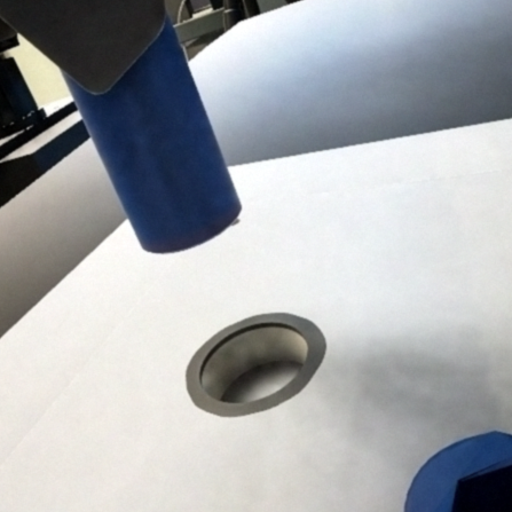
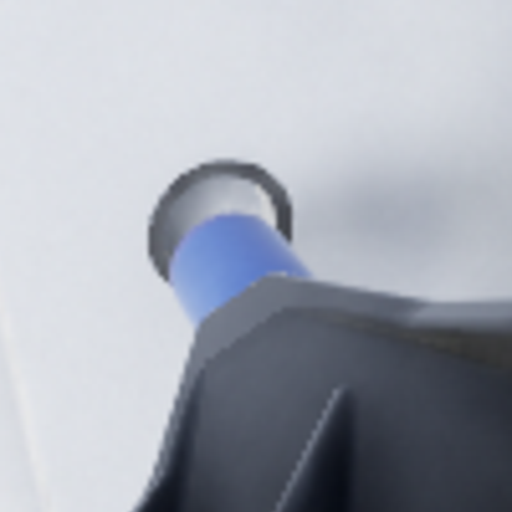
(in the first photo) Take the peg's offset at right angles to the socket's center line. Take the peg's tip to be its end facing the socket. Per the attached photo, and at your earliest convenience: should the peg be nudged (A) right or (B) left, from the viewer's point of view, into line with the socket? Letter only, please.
A

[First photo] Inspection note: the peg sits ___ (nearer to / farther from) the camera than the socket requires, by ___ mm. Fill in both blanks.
Farther from, 6.1 mm

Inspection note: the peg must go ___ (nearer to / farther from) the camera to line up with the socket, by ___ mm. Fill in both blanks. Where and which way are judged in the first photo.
Nearer to, 6.1 mm
